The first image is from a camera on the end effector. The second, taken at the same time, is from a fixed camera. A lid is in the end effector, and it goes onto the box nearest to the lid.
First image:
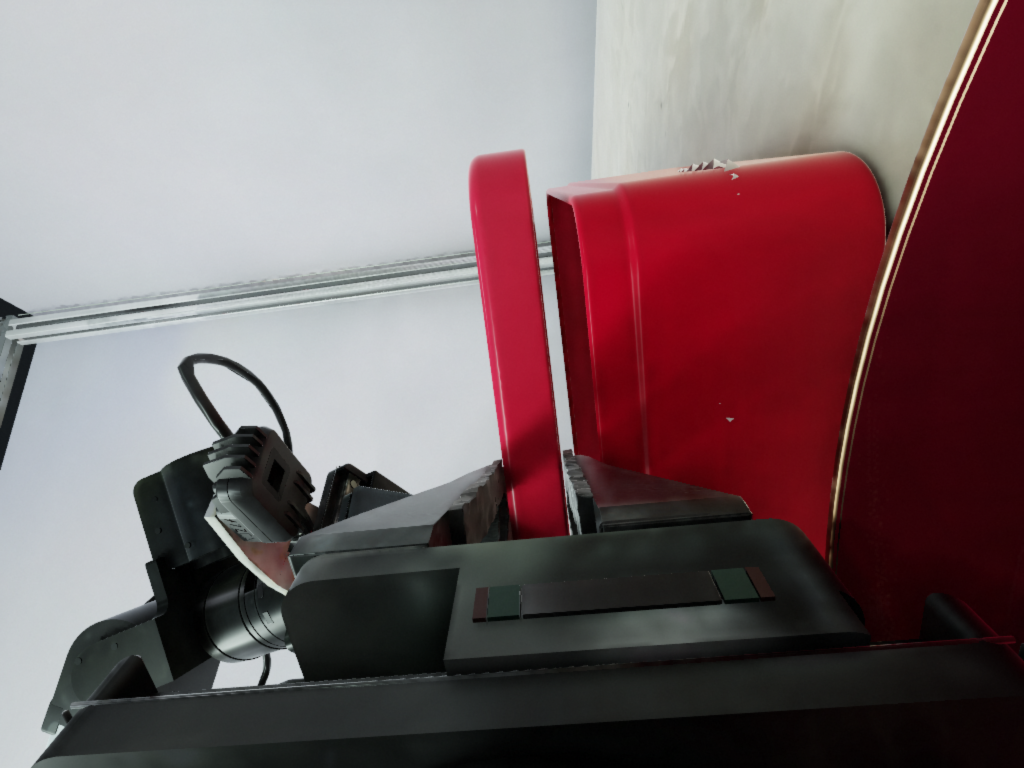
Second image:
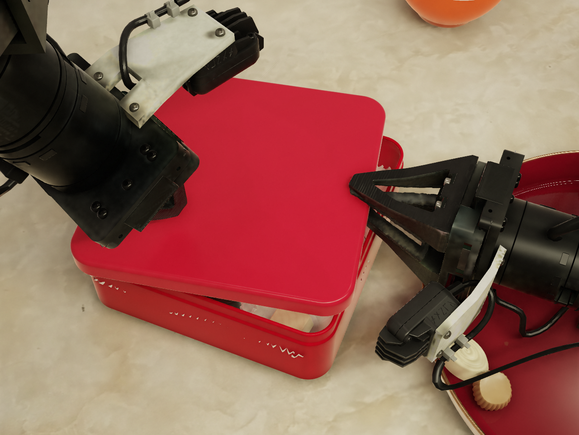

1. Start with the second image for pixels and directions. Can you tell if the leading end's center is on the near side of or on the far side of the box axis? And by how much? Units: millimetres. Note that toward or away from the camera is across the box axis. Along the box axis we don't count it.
far side, 2.0 mm

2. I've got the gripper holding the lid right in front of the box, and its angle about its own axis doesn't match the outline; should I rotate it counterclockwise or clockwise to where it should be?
Rotate it 10° clockwise.

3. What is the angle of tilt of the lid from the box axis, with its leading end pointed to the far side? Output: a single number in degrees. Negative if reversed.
-1

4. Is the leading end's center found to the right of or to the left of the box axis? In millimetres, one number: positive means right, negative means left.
-7.8

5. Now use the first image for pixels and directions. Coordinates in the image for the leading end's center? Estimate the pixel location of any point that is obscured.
(557, 424)

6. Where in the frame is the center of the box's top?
(579, 426)

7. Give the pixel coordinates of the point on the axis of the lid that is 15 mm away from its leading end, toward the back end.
(521, 428)

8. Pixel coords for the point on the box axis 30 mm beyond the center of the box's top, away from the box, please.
(505, 434)

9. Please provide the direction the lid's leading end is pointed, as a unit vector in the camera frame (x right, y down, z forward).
[0.99, -0.11, -0.07]

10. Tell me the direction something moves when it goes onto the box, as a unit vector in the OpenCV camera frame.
[0.99, -0.12, -0.06]

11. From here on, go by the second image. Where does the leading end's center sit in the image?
(239, 185)

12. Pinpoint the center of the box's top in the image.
(250, 194)

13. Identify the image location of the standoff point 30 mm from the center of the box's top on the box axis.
(249, 167)

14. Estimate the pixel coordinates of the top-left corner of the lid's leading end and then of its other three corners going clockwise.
(152, 78), (387, 111), (349, 321), (65, 271)

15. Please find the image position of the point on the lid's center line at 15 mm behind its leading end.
(237, 171)

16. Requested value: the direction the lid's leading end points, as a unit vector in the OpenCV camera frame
[0.00, 0.61, 0.79]

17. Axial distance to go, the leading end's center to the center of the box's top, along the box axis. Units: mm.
8.5 mm

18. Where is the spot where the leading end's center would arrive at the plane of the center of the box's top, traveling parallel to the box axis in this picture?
(239, 193)

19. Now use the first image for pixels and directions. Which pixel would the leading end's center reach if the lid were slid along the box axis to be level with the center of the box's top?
(577, 422)

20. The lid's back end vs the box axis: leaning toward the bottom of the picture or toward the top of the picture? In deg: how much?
up, 1°

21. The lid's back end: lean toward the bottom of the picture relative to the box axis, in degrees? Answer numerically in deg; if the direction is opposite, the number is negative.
-1
